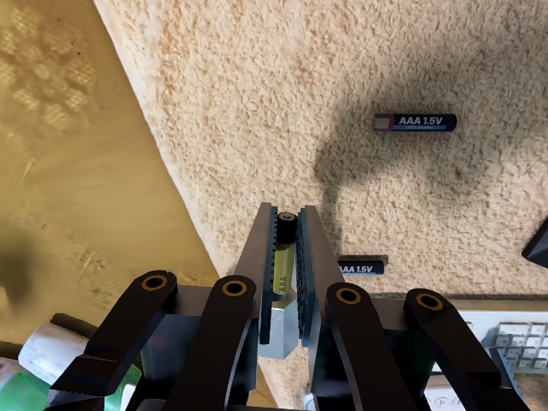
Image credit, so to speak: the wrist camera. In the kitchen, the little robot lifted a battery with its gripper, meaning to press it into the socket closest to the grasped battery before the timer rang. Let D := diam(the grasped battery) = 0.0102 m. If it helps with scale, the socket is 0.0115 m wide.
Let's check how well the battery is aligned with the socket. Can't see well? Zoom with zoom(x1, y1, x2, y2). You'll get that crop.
zoom(230, 240, 330, 340)
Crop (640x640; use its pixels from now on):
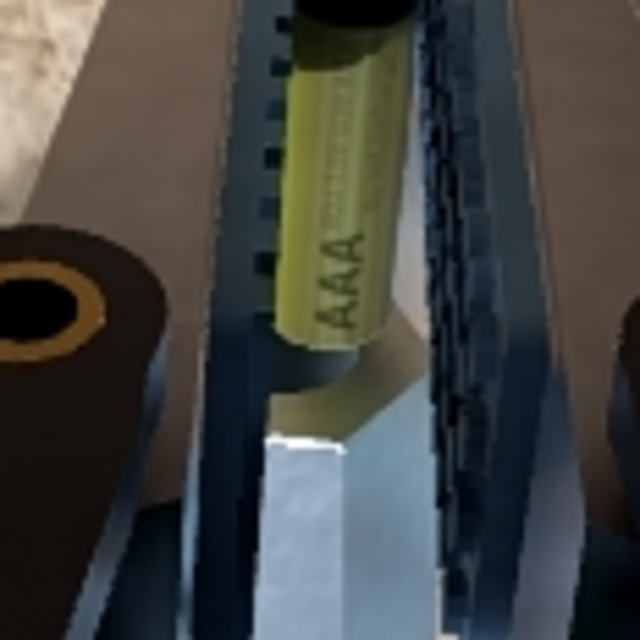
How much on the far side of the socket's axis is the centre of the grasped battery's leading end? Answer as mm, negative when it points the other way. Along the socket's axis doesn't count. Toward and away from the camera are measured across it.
2
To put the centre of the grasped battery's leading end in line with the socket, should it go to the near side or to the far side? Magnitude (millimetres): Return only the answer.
Near side, 2 mm
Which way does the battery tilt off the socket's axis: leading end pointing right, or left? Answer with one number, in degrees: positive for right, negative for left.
-3.9
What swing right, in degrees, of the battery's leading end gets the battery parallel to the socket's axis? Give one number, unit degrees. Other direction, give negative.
3.9
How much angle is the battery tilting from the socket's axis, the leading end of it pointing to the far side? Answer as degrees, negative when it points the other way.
5.9
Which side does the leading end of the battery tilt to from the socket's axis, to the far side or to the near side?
Far side
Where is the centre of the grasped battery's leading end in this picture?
[326, 310]
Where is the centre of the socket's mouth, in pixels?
[286, 347]
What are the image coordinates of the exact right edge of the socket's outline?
[358, 347]
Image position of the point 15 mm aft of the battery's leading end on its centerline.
[339, 163]
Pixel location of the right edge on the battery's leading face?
[390, 313]
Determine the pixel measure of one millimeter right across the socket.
12.5
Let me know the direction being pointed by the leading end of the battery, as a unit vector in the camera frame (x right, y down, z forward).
[-0.06, 0.89, 0.46]
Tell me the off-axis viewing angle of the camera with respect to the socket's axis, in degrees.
52.9°
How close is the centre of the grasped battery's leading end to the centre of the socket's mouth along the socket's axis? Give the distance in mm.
2 mm
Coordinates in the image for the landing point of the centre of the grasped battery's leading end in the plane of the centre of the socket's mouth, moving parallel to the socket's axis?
[326, 333]
